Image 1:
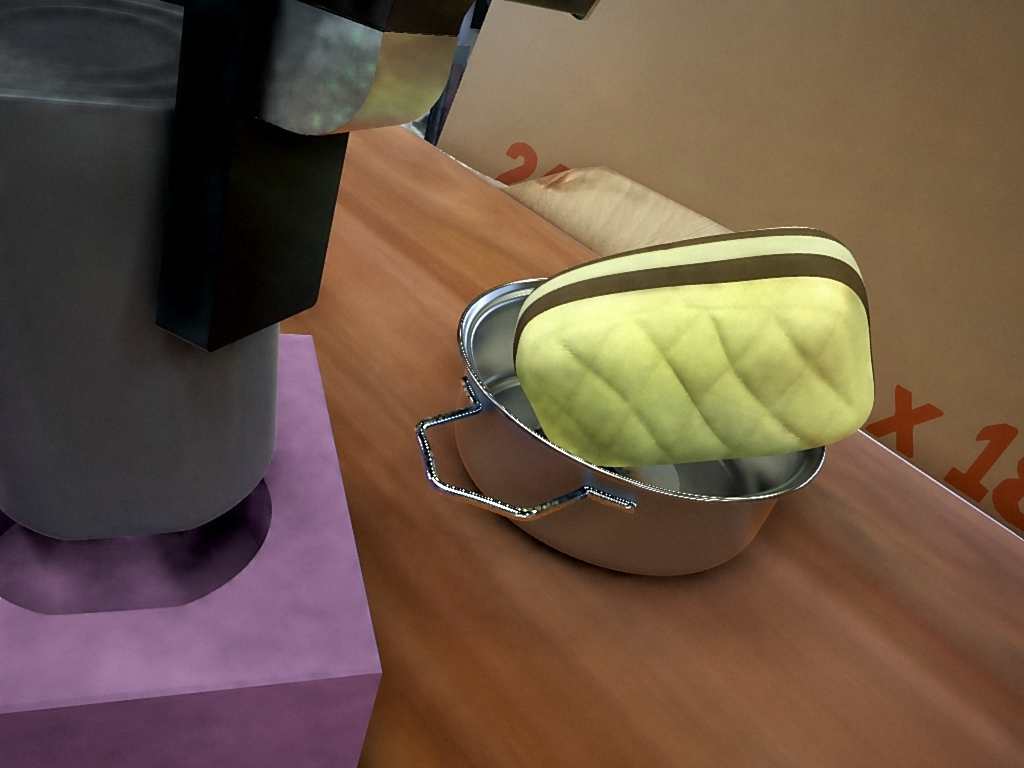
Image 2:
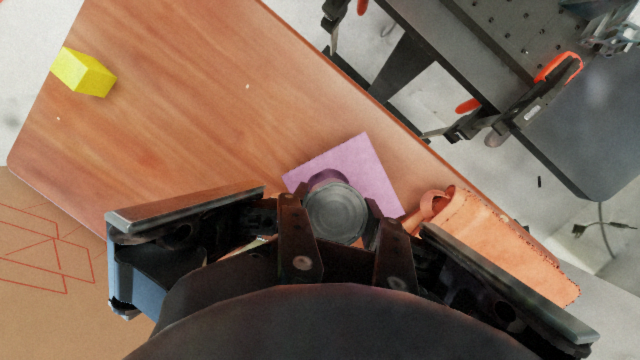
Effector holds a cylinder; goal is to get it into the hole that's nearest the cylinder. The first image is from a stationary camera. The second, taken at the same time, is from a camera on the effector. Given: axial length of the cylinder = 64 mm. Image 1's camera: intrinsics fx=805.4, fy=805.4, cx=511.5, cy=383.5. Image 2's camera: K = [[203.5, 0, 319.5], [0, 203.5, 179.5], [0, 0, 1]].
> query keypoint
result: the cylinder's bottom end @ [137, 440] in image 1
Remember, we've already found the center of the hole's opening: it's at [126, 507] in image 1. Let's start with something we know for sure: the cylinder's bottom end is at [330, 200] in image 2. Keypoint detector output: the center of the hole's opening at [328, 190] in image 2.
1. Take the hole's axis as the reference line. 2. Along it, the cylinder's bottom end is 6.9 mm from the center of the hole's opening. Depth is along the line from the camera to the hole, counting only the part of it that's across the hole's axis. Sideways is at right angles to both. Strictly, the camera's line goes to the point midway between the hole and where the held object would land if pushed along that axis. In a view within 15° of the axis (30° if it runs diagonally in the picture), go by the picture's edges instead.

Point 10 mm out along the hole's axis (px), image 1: [126, 458]
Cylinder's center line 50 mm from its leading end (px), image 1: [100, 144]
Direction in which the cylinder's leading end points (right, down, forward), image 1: [-0.20, 0.76, 0.62]
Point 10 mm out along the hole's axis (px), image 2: [328, 193]
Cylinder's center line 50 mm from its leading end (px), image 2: [333, 211]
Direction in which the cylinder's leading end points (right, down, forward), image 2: [0.02, -0.06, 1.00]
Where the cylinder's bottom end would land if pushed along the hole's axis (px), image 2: [330, 198]
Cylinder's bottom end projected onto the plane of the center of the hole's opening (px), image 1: [136, 473]
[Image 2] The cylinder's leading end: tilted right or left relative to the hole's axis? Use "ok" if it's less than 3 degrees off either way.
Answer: ok
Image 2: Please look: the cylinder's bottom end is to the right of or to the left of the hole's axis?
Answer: Right
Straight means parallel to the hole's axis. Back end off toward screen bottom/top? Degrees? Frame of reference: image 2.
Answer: Toward screen top, 6°
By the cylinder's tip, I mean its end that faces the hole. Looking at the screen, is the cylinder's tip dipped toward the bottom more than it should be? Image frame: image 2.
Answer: Yes
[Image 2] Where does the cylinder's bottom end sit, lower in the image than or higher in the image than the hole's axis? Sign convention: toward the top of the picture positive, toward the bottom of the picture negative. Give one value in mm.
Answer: -8
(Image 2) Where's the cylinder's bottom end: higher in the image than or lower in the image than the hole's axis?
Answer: Lower
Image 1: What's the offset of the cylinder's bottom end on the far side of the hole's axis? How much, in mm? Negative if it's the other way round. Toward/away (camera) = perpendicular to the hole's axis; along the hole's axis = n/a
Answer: 8
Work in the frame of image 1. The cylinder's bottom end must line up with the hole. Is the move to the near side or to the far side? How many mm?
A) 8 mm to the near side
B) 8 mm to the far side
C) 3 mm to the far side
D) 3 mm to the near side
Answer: A
